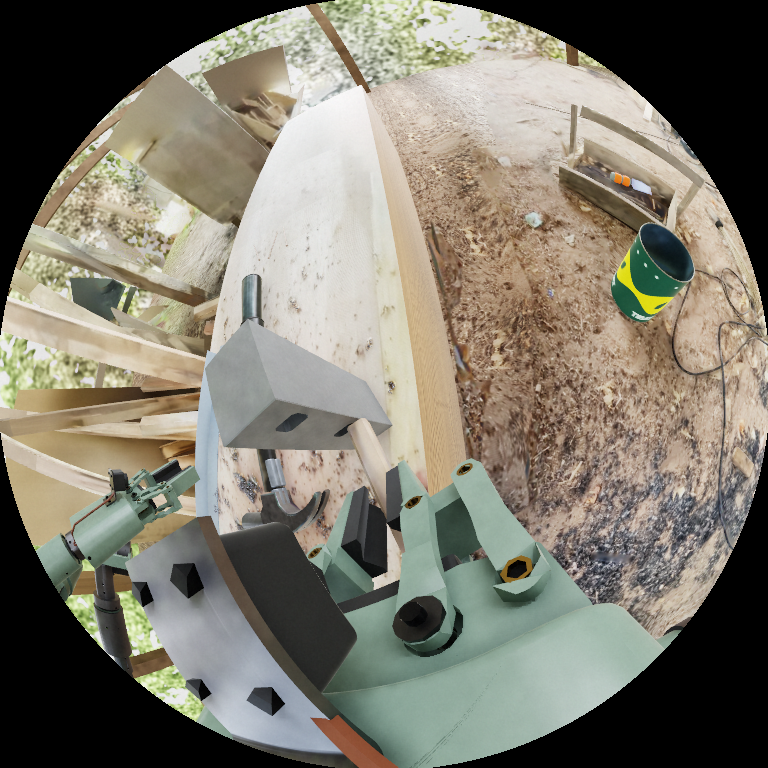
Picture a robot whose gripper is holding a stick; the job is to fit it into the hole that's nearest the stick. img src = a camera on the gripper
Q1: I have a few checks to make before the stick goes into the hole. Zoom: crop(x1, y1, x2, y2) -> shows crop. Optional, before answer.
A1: crop(300, 390, 400, 490)
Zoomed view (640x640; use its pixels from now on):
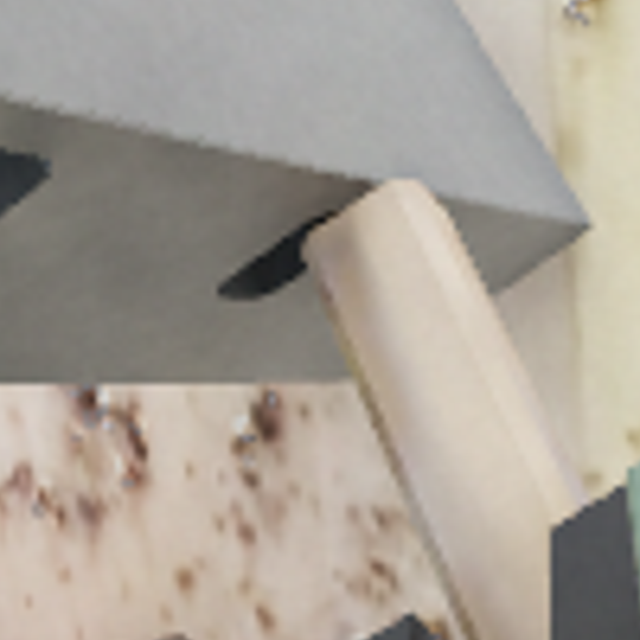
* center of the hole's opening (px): [292, 257]
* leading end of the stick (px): [373, 232]
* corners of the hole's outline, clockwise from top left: [203, 296], [323, 209], [378, 218], [264, 300]
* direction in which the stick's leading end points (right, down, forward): [-0.37, -0.59, 0.72]
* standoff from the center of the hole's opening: 3.3 mm
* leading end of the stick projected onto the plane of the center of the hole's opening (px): [359, 207]
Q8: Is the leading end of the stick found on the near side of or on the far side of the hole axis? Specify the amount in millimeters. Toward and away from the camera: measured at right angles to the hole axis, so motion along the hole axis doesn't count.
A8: Hard to tell from this view: probably between 13.0 mm to the near side and 2.0 mm to the near side. A closer look or another angle would help.
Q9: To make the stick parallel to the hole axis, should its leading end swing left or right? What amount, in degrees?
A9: left, 5°
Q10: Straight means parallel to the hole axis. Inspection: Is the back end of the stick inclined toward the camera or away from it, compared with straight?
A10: The back end is inclined 23° toward the camera.
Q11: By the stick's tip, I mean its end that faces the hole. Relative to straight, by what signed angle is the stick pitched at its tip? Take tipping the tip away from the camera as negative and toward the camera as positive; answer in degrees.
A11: -23°
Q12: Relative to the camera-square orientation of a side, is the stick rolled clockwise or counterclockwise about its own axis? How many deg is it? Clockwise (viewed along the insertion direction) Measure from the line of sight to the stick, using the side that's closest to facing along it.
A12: counterclockwise, 14°
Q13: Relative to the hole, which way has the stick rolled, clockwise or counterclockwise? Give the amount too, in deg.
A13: clockwise, 9°
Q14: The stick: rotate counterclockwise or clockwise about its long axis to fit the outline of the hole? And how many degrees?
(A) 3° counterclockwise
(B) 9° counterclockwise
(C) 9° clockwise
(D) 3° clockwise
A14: B
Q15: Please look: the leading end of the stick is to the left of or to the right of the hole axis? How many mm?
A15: right, 9.2 mm
